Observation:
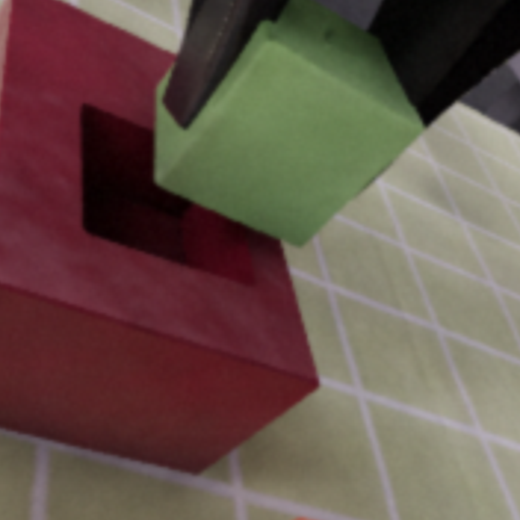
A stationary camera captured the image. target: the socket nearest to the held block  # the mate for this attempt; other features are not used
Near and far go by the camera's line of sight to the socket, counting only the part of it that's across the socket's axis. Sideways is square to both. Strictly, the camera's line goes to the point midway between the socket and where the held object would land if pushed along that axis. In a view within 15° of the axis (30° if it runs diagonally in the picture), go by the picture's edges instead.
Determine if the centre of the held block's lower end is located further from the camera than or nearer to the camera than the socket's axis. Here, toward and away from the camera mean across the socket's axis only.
further
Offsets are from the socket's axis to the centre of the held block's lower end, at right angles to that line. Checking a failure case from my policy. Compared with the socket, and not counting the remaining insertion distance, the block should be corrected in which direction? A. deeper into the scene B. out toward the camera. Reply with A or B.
B
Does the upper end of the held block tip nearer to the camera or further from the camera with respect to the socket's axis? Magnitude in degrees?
0°
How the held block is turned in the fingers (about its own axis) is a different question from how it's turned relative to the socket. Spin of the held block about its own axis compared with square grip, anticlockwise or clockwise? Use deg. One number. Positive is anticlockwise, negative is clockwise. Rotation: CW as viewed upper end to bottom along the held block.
-1
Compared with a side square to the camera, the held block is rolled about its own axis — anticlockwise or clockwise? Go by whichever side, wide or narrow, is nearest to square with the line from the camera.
anticlockwise
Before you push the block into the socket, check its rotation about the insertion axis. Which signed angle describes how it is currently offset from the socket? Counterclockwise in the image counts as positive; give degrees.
-6°
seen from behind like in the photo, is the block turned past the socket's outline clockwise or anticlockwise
clockwise
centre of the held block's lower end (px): [226, 164]
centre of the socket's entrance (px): [166, 192]
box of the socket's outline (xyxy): [80, 99, 260, 293]
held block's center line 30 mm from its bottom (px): [319, 57]
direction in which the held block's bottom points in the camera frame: [-0.48, 0.63, 0.61]
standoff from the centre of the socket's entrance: 4.8 mm
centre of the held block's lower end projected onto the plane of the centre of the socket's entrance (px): [213, 179]
